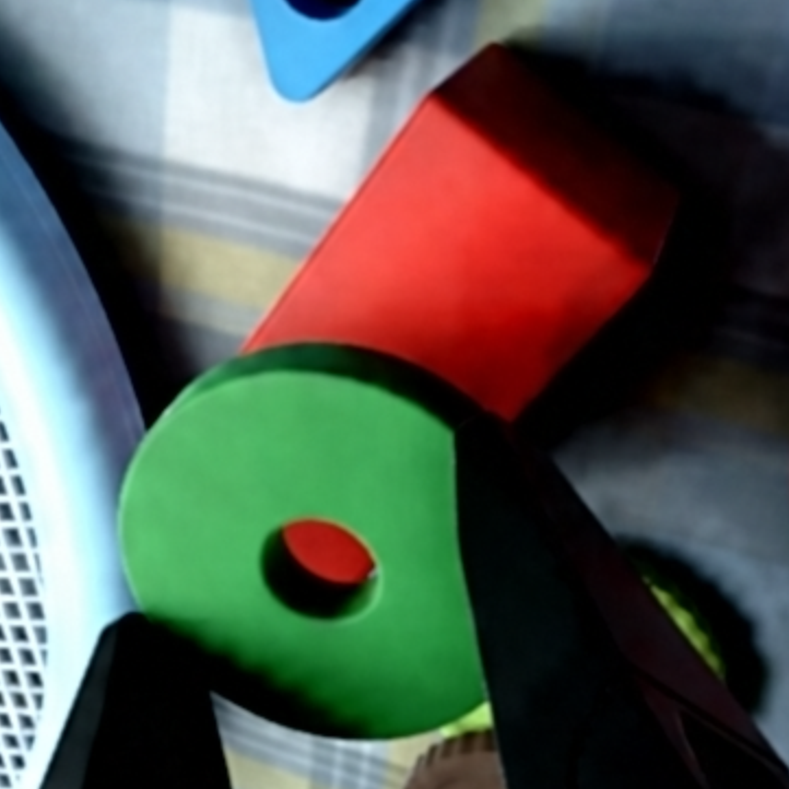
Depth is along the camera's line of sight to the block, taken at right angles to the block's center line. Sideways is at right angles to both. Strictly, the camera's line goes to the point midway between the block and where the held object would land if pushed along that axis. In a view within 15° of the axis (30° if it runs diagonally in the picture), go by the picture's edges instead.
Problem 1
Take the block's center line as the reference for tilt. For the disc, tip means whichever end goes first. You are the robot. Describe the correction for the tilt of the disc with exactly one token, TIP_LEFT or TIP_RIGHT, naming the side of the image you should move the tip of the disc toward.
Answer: TIP_RIGHT
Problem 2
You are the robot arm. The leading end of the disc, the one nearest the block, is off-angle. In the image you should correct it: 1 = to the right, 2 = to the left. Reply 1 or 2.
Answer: 1
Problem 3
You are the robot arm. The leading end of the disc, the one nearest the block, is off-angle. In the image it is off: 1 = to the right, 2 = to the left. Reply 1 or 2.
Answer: 2
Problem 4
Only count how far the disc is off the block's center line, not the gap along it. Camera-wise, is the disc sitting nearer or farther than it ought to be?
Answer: farther
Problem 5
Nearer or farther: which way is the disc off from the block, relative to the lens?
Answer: Farther
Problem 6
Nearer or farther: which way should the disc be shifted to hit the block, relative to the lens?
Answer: Nearer
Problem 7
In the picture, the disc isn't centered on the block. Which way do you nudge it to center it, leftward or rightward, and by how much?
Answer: Leftward, 6.1 mm
